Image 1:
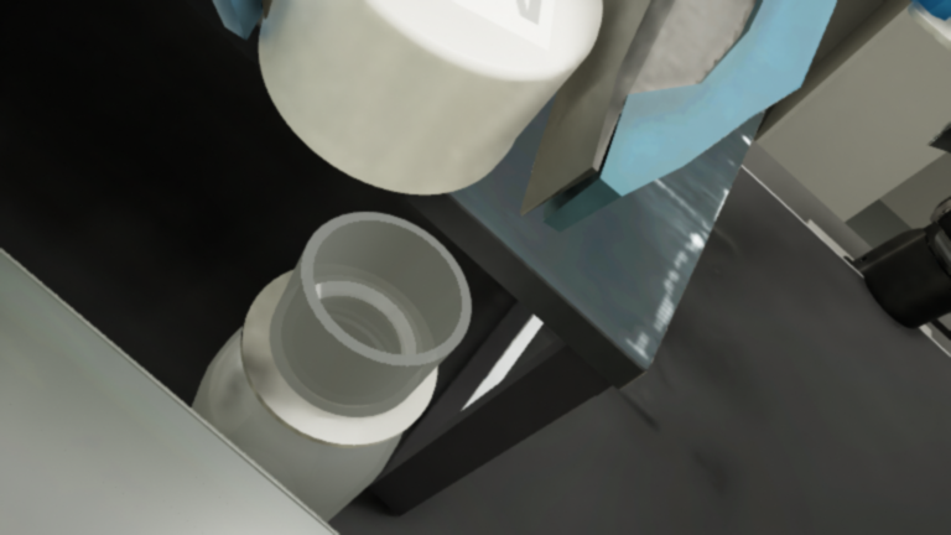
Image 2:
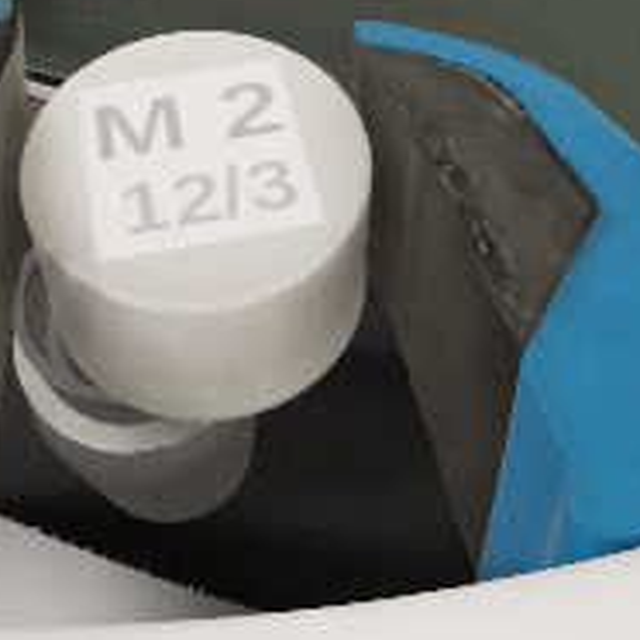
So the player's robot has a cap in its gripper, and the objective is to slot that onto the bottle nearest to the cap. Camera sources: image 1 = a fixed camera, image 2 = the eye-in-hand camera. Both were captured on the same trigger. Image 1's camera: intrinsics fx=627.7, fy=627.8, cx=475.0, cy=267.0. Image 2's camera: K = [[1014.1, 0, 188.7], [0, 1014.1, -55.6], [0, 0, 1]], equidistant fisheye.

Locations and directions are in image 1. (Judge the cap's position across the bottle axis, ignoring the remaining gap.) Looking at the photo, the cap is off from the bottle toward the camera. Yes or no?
No

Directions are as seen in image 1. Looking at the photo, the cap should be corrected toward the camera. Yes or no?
Yes

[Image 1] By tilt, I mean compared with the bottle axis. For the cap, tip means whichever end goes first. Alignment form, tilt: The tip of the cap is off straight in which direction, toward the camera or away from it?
The tip is off straight by 12° away from the camera.

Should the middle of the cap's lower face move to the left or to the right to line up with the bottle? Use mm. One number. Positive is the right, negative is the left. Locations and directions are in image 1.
17

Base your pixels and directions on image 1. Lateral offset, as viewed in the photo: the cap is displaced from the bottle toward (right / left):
Left
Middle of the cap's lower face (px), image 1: [397, 76]
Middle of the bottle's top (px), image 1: [391, 283]
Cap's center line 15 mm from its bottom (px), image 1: [434, 8]
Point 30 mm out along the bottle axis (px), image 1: [461, 184]
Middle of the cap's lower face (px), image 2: [207, 277]
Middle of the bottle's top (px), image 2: [112, 300]
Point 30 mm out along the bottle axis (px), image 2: [89, 239]
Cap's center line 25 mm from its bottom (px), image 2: [194, 164]
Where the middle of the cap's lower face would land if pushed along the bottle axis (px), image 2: [212, 344]
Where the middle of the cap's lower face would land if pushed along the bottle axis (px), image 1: [326, 217]
